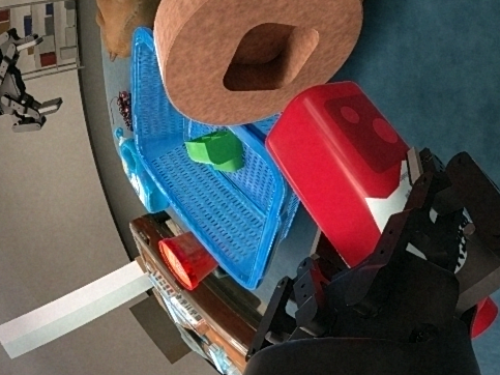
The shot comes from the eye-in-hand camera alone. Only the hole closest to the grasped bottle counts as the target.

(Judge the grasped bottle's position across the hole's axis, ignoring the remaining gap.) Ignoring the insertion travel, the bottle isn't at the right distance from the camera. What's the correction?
Bring it closer to the camera.

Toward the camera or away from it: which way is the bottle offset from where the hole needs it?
Away

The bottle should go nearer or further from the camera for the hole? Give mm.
Nearer, 14.0 mm.

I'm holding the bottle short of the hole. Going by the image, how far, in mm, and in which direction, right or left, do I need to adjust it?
4.4 mm, left

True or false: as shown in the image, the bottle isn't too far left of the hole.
True

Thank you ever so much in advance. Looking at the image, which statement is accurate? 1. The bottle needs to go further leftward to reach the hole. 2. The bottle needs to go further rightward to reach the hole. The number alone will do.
1

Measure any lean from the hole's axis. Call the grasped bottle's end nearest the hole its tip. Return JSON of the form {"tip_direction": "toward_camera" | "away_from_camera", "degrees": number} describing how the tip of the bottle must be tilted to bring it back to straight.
{"tip_direction": "away_from_camera", "degrees": 4}

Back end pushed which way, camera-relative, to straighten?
Toward the camera.

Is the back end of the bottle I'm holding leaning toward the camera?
No.

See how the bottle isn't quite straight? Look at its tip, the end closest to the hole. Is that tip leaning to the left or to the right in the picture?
Left

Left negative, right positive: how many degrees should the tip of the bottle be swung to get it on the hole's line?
5°

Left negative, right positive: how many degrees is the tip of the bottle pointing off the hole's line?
-5°
